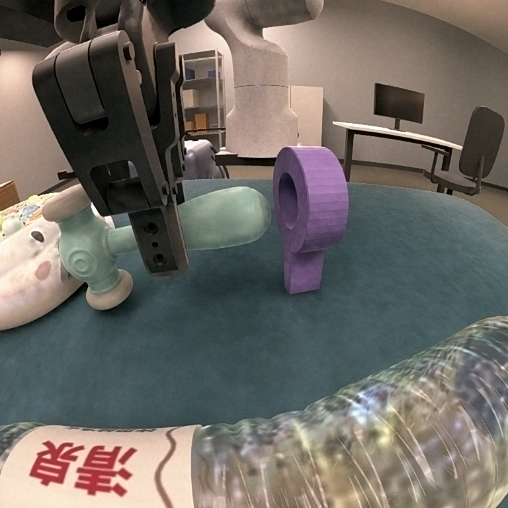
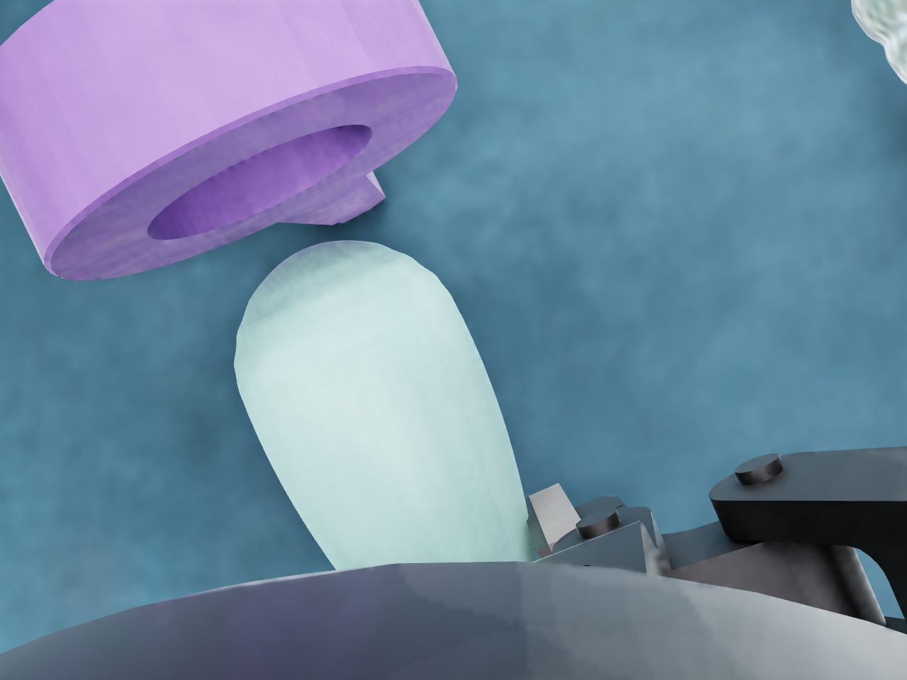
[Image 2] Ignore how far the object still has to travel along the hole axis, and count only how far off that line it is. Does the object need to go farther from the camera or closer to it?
Closer to the camera, by 4.3 mm.

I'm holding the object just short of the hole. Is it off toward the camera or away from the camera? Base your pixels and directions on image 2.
It's off away from the camera.

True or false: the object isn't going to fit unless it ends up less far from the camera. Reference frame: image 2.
True

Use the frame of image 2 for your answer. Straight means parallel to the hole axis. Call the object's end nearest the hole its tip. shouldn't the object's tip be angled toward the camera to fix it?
no

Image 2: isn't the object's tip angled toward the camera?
yes

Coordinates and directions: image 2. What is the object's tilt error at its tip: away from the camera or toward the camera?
The tip is off by 6.0° toward the camera.

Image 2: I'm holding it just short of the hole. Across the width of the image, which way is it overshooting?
To the right.
